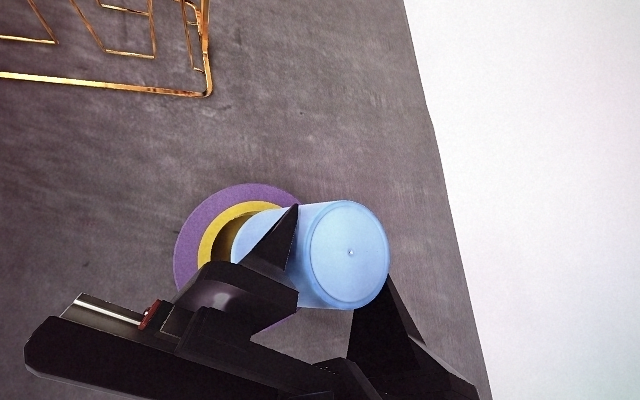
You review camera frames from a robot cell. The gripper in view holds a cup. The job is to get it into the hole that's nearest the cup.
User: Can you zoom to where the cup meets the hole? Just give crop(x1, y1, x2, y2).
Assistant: crop(130, 160, 370, 400)
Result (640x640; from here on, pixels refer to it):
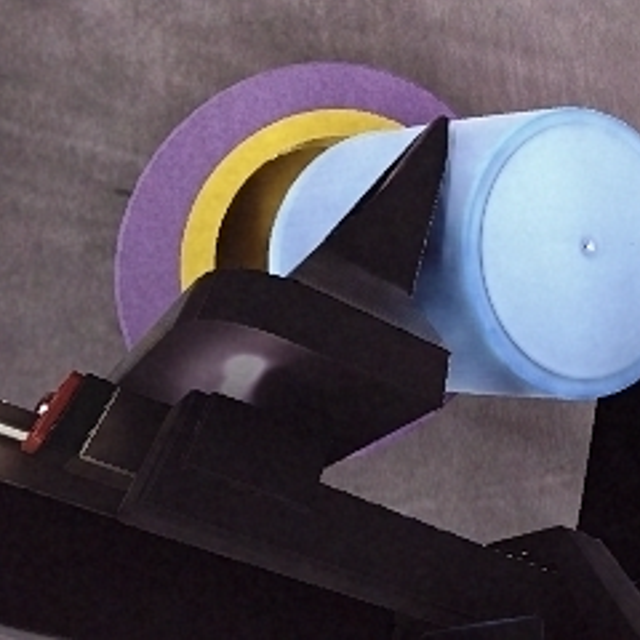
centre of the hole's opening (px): [341, 251]
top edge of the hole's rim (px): [347, 136]
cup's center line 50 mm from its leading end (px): [463, 250]
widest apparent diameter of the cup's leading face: 256 px
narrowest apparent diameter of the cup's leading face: 235 px
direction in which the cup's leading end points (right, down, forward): [-0.50, 0.20, 0.84]
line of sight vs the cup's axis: 21°
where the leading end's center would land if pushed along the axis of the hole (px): [378, 249]
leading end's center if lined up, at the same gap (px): [358, 253]
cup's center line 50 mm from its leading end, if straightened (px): [452, 258]
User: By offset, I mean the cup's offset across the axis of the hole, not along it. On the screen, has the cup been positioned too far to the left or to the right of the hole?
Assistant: It has been positioned too far to the right.
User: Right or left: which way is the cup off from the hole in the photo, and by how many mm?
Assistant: Right, 13.3 mm
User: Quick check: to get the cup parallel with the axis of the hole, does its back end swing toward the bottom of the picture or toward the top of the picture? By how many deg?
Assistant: down, 3°
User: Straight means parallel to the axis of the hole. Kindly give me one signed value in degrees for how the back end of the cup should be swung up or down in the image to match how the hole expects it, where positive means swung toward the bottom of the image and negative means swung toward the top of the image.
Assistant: +3°
